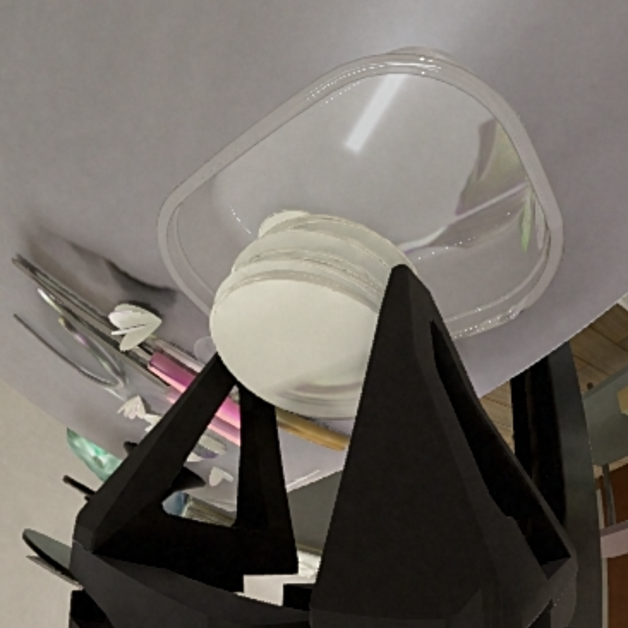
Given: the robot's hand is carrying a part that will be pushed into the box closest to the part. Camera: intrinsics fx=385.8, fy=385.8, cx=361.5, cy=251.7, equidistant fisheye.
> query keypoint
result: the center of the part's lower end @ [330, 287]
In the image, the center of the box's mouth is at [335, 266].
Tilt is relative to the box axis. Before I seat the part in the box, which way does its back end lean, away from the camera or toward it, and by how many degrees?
Toward the camera, by 5 degrees.
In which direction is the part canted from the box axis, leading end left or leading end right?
Right
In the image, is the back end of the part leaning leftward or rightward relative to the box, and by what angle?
Leftward, 2°
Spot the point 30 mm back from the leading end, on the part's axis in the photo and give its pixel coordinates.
[302, 360]
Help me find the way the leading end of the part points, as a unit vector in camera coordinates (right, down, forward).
[0.17, -0.53, 0.83]
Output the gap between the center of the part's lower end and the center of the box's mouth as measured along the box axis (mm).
9.2 mm
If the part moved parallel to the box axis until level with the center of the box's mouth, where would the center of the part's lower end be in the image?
[336, 268]
